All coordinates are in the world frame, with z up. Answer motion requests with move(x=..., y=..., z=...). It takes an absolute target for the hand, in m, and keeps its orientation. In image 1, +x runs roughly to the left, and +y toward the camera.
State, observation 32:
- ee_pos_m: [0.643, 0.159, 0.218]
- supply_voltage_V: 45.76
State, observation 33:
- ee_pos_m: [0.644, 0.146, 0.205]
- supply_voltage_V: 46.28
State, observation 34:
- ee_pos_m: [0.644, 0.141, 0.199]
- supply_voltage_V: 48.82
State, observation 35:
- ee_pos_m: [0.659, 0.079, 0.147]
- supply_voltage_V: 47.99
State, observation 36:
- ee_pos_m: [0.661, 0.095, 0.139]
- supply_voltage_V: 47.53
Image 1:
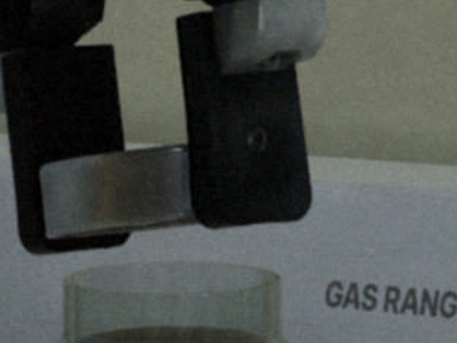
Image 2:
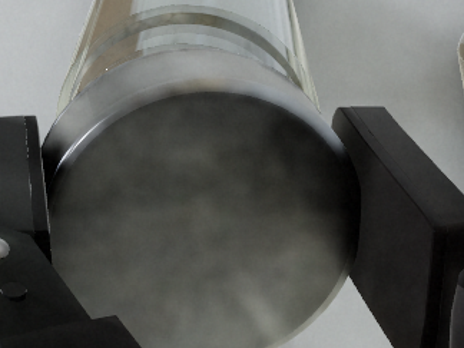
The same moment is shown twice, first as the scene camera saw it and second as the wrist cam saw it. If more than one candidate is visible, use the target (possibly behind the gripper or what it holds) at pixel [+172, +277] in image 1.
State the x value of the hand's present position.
0.661 m
